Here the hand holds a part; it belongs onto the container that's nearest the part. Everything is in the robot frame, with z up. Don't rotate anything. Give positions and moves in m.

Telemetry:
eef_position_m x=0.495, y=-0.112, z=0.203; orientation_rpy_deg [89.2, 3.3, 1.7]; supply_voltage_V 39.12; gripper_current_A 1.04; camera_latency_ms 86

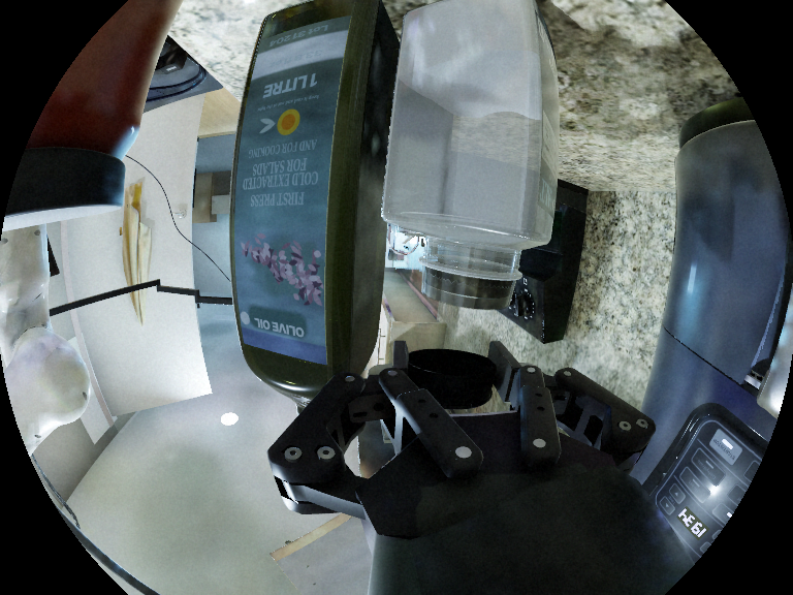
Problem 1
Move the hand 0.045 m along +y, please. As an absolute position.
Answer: x=0.495, y=-0.067, z=0.203
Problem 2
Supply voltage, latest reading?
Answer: 39.12 V
